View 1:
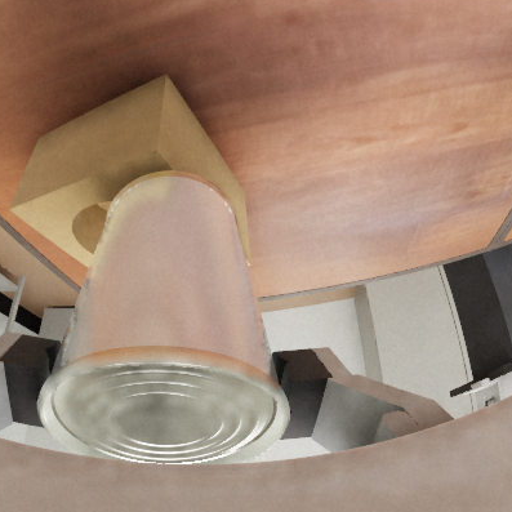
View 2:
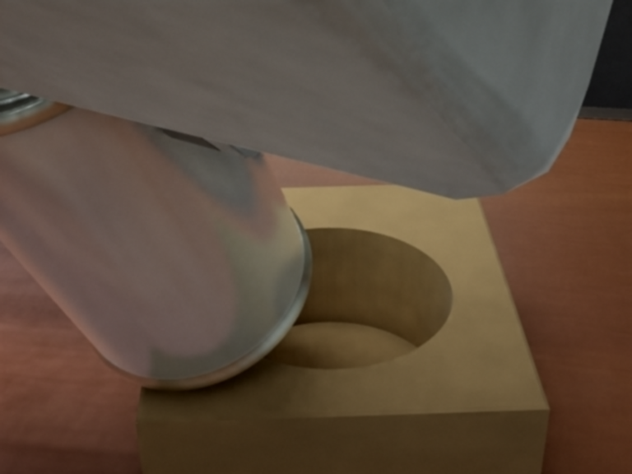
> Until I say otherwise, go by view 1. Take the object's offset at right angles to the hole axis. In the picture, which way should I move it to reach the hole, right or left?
left
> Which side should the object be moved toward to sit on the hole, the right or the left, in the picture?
left
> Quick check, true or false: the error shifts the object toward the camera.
True
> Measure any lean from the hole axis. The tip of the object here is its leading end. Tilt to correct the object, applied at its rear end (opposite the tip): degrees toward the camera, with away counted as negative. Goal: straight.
-27°
